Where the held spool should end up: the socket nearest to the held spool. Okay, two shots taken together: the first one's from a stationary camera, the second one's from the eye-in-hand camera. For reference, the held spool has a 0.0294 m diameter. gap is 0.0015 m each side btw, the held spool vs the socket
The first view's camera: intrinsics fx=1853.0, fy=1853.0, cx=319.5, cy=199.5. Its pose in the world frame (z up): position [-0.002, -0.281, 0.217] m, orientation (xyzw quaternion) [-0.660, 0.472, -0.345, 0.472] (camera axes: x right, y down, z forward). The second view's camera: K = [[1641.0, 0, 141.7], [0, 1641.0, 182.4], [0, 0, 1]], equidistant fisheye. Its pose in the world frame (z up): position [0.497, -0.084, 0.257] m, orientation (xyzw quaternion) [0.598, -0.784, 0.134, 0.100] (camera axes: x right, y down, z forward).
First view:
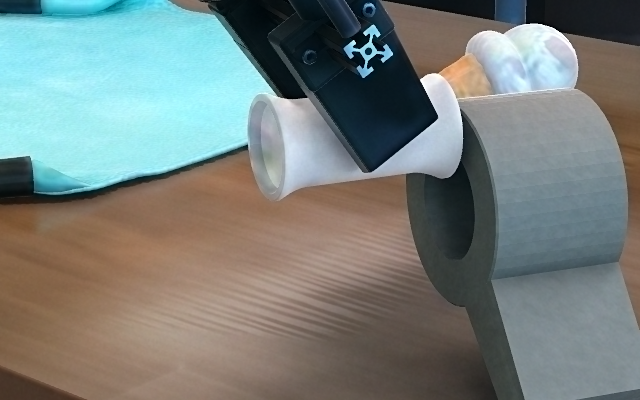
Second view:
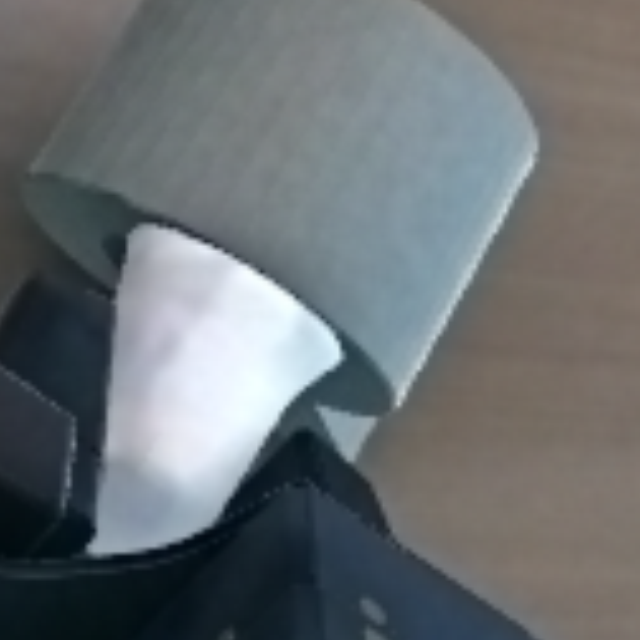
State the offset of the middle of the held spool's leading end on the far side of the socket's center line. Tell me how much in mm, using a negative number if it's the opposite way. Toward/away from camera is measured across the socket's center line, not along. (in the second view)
-22
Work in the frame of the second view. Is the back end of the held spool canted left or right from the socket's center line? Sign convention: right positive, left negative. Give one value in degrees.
-0.5
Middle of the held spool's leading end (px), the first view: [440, 125]
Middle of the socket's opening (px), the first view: [448, 204]
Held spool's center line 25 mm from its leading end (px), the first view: [358, 136]
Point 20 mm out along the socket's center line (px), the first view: [383, 212]
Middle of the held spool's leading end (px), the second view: [237, 292]
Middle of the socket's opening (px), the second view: [204, 303]
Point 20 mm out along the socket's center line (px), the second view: [126, 430]
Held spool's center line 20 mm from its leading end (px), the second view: [150, 432]
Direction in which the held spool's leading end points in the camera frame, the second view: [0.53, -0.82, 0.24]
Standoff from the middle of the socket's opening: 1 mm
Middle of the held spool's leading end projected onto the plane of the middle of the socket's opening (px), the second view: [243, 282]
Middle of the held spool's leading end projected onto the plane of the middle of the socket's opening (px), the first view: [445, 125]
